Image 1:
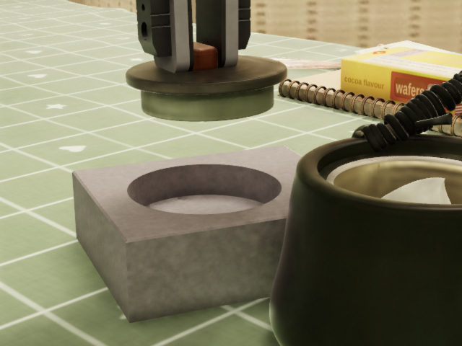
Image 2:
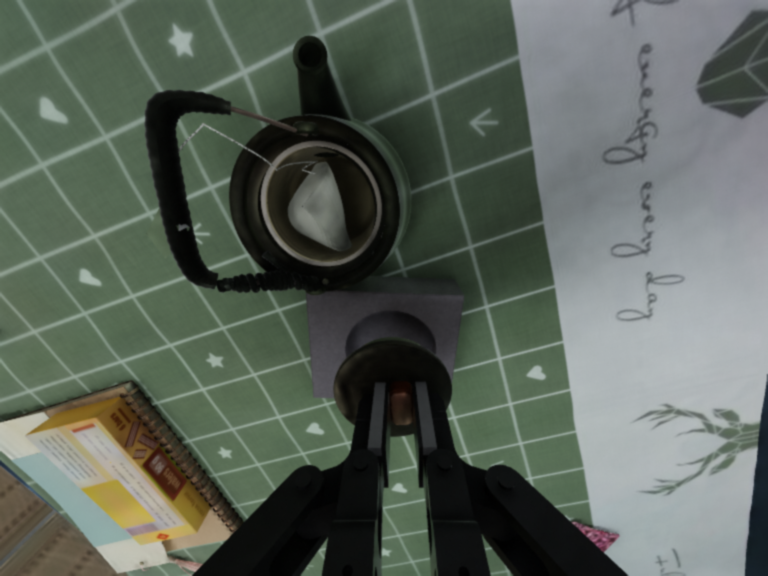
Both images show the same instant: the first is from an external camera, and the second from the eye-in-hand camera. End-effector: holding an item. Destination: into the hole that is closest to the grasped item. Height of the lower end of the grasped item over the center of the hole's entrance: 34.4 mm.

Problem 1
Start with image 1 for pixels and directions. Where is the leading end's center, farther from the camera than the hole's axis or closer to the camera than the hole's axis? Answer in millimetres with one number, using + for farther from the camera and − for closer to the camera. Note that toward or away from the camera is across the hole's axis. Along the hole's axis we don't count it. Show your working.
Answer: Image 1: leading end at [207, 106], hole at [204, 187]
Image 2: leading end at [392, 375], hole at [390, 351]
Let g be the gap along the axis, d the offset away from image 1's camera, and s the offset to the right in image 1
s ≈ 1.8 mm
In image 1 it looks 30.0 mm out along the axis: 0.95 g + 0.32 d = 30.0
In image 2 it looks 12.5 mm out along the axis: 0.55 g + 0.77 d - 0.3 s = 12.5
Solving: g = 34.1 mm, d = -7.4 mm
Final answer: -7.4
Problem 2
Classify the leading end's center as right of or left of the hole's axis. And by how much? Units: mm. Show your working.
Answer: Leading end at [207, 106], hole at [204, 187]
Gap along the axis ≈ 34.4 mm
Pushed straight in, it lands at [209, 193]
Its miss has a component of 4.7 px right
Scale that way ≈ 2.58 px/mm
Offset = 4.7 / 2.58 = 1.8 mm
Final answer: 1.8 mm right
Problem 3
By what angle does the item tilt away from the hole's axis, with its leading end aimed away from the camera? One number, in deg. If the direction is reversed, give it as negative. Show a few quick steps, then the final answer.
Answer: If it were straight, the item would be seen about 76° from end-on
It's seen about 77° from end-on
Its tail end leans 77 - 76 = 1° farther from the camera, so its leading end points closer to the camera
Final answer: -1
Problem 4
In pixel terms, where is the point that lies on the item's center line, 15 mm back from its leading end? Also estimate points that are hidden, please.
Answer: [206, 66]
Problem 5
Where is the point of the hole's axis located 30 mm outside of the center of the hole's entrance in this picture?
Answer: [203, 112]
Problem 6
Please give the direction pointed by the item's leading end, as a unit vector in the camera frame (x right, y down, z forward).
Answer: [0.03, 0.96, 0.29]
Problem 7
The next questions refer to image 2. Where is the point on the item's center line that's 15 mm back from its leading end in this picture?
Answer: [392, 395]
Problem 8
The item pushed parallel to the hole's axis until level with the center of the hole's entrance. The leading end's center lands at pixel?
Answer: [392, 341]
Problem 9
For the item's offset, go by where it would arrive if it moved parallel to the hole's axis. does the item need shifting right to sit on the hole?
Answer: no
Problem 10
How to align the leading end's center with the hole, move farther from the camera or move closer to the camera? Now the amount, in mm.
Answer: 7.8 mm farther
